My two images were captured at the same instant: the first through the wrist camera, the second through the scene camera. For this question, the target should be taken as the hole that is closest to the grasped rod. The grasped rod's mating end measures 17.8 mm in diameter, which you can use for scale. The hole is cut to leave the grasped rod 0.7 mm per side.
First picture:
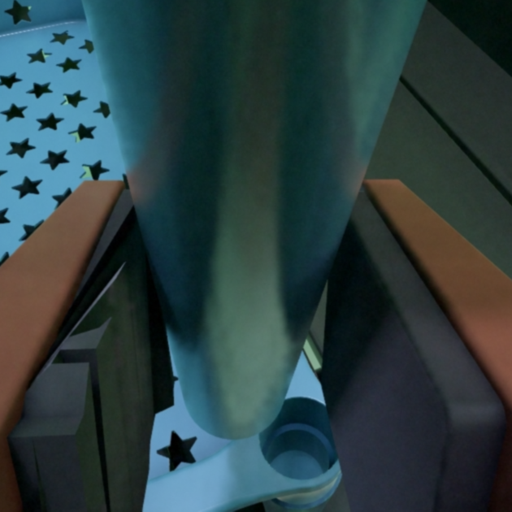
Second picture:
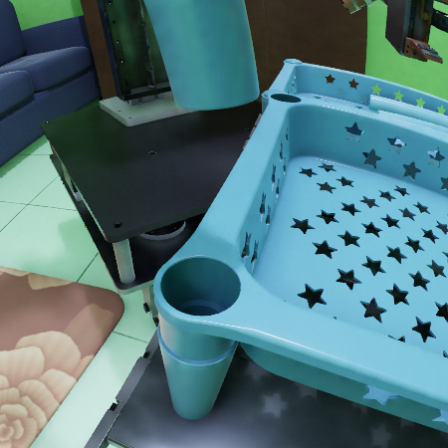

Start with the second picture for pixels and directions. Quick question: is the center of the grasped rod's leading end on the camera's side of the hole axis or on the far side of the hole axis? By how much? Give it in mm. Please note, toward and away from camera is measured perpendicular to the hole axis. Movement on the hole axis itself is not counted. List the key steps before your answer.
The second picture: bottom at (217, 100), hole at (200, 283)
The first picture: bottom at (234, 390), hole at (300, 436)
Let g be the gap along the axis, d the offset away from the second picture's camera, and s the offset to the right in the second picture
s ≈ 4.1 mm
In the second picture it looks 37.0 mm out along the axis: 0.69 g + 0.73 d - 0.03 s = 37.0
In the first picture it looks 5.9 mm out along the axis: 0.34 g - 0.7 d + 0.63 s = 5.9
Solving: g = 38.9 mm, d = 14.1 mm
=> 14.1 mm to the far side

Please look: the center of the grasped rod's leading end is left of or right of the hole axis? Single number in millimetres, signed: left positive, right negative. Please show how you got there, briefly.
Bottom at (217, 100), hole at (200, 283)
Gap along the axis ≈ 39.1 mm
Pushed straight in, it lands at (218, 245)
Its miss has a component of 15.8 px right
Scale that way ≈ 3.9 px/mm
Offset = 15.8 / 3.9 = 4.1 mm
=> -4.1

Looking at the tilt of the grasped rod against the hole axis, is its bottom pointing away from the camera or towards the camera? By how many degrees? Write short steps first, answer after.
If it were straight, the grasped rod would be seen about 73° from end-on
It's seen about 74° from end-on
Its upper end leans 74 - 73 = 1° away from the camera, so its bottom points towards the camera
=> 1 deg towards
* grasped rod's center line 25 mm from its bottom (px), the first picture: (236, 333)
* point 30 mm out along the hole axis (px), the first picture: (307, 382)
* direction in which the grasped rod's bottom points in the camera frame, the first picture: [-0.07, 0.51, 0.86]
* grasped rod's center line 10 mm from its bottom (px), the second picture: (208, 54)
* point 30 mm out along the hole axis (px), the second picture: (200, 170)
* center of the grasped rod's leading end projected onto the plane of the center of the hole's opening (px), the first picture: (242, 460)
